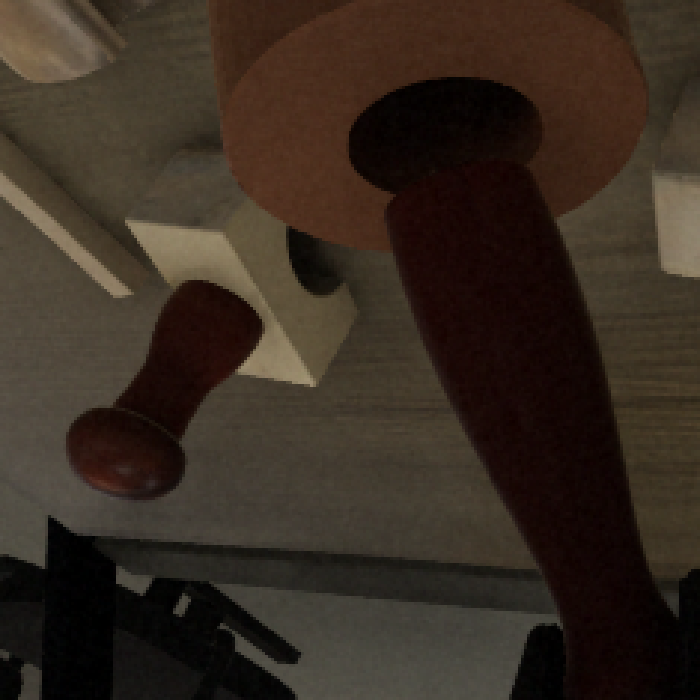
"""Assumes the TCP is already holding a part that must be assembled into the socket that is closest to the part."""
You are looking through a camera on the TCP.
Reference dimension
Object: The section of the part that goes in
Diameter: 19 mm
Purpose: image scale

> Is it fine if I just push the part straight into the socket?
No. Tilt the part's back end 8° left and 13° to the near side, pivoting on its leading end. Then guide it straight in.
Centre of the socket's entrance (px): (447, 142)
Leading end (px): (457, 192)
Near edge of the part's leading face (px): (453, 161)
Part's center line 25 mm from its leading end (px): (529, 393)
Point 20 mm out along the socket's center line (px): (478, 289)
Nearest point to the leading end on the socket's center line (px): (457, 190)
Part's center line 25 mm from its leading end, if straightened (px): (497, 386)
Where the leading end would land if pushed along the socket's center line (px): (447, 144)
